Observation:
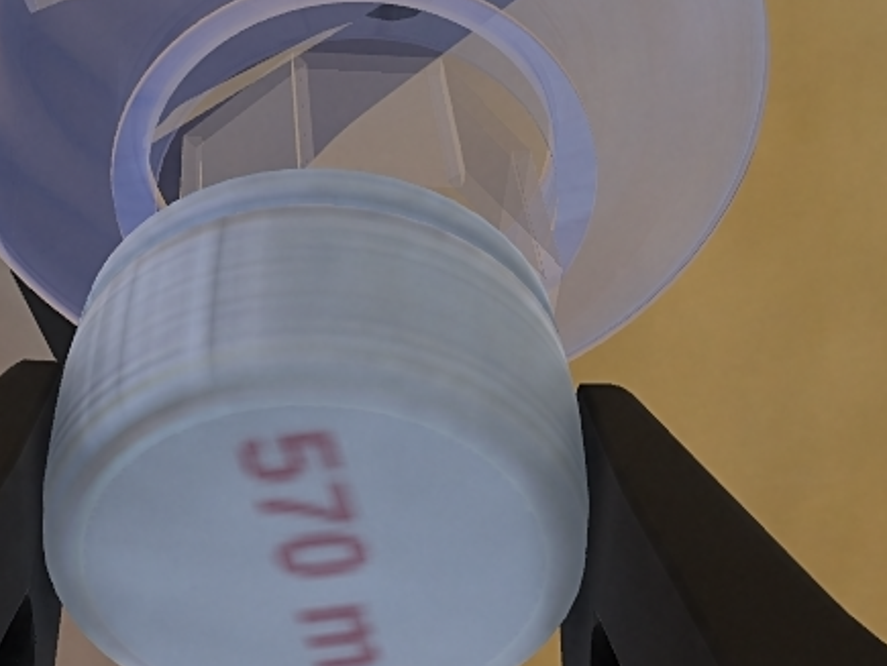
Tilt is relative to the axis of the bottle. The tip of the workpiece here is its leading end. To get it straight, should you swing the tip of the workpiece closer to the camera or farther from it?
farther
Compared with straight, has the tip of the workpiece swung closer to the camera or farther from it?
closer
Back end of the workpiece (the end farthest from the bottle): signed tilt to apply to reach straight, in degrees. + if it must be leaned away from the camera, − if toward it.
-5°
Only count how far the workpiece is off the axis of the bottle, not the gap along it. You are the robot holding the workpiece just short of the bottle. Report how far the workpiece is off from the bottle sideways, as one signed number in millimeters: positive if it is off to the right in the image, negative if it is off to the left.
-3 mm
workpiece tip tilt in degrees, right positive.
4
